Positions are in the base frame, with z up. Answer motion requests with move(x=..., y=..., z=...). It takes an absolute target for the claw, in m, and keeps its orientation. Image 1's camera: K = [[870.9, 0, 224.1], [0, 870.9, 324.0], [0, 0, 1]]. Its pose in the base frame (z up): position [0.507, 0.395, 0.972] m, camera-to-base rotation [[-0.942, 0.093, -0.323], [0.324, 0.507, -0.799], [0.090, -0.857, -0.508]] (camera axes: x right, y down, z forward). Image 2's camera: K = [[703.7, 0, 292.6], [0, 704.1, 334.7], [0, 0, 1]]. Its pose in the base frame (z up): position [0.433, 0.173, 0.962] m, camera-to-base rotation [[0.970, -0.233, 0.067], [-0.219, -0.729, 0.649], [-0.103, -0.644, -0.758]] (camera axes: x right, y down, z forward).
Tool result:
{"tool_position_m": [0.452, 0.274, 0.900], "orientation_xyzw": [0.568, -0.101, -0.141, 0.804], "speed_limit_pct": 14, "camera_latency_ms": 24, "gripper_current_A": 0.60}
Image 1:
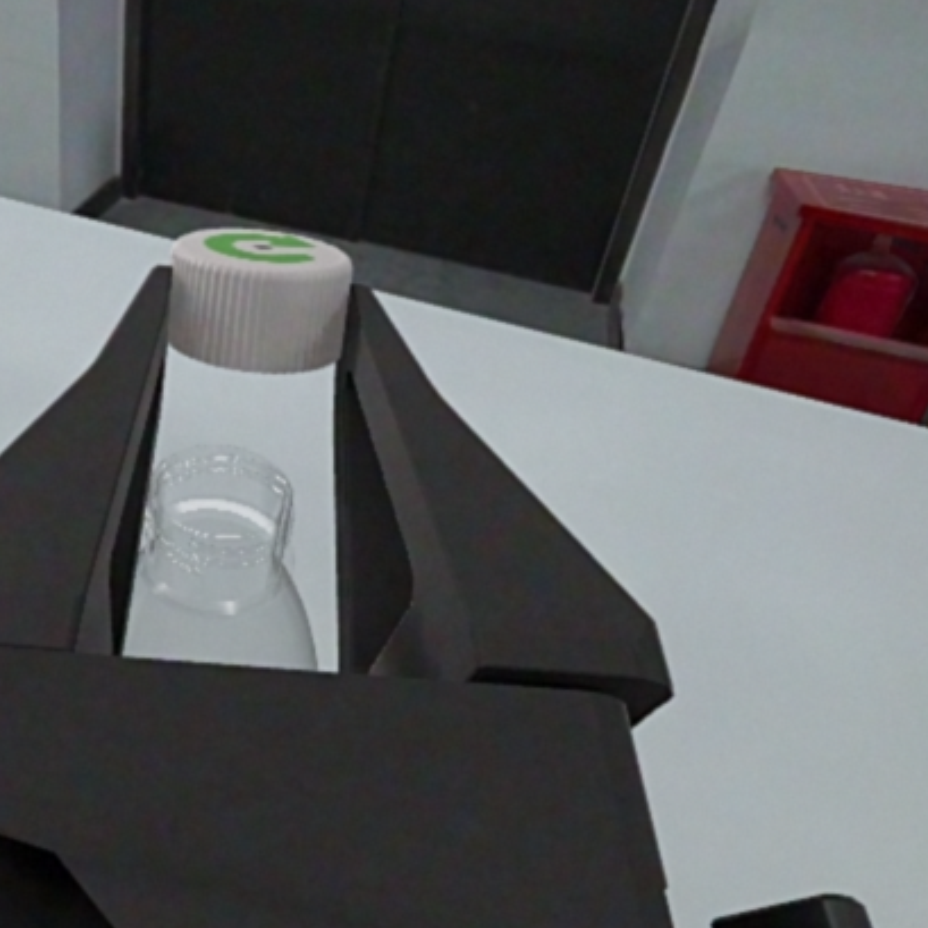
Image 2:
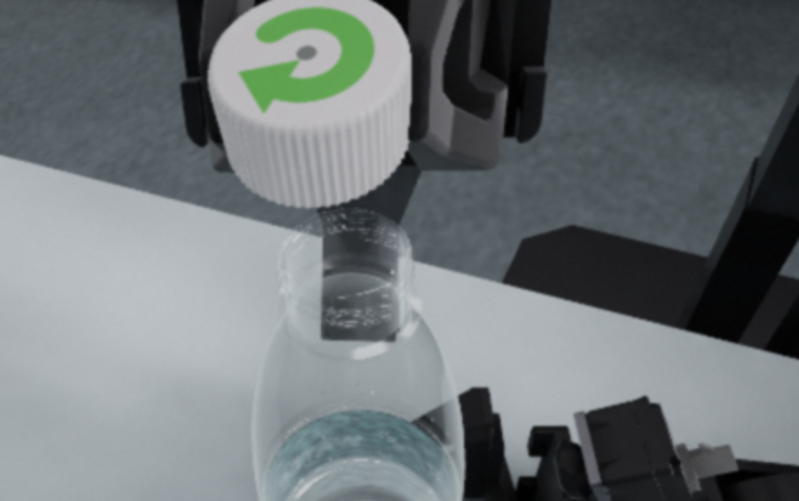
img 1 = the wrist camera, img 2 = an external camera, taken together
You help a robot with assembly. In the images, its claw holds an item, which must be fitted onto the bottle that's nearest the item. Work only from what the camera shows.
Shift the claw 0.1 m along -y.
move(x=0.452, y=0.174, z=0.900)
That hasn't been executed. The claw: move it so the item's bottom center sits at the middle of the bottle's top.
move(x=0.456, y=0.277, z=0.869)
